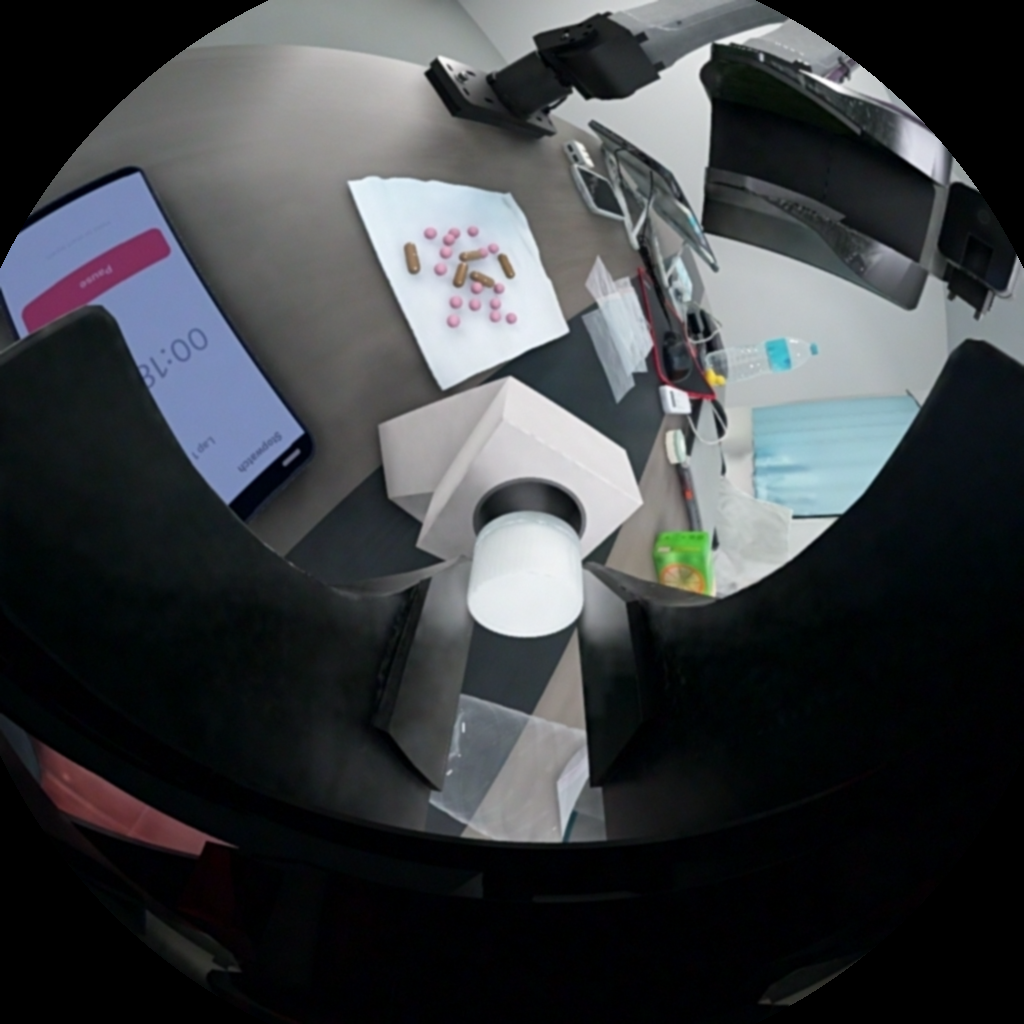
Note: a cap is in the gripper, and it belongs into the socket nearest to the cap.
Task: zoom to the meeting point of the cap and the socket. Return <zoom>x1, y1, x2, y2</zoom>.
<zoom>420, 420, 660, 660</zoom>
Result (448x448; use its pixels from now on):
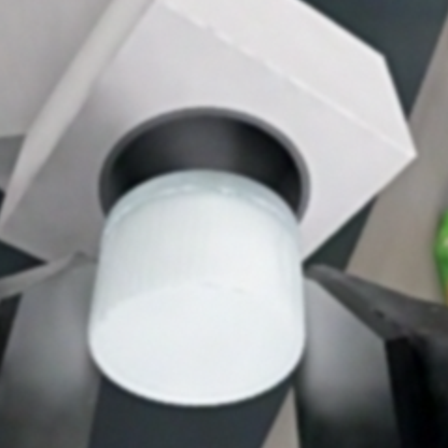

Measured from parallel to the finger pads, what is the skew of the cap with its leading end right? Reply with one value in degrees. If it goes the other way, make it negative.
-0.1

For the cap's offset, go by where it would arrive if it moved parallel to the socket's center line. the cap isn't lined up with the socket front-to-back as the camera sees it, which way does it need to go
forward, toward the camera

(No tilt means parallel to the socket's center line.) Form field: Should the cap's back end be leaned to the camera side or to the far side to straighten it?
The back end should be leaned 1.8° to the camera side.

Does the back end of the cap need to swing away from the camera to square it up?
No
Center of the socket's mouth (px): (204, 195)
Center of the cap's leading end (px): (200, 245)
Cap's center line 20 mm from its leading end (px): (196, 348)
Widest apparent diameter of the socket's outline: 195 px
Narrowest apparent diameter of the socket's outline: 148 px
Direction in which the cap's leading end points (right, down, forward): [0.06, -0.66, 0.75]
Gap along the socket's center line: 0.8 cm
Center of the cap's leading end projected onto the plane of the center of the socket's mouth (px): (202, 210)
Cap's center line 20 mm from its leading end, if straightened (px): (196, 345)
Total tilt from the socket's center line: 1.8°
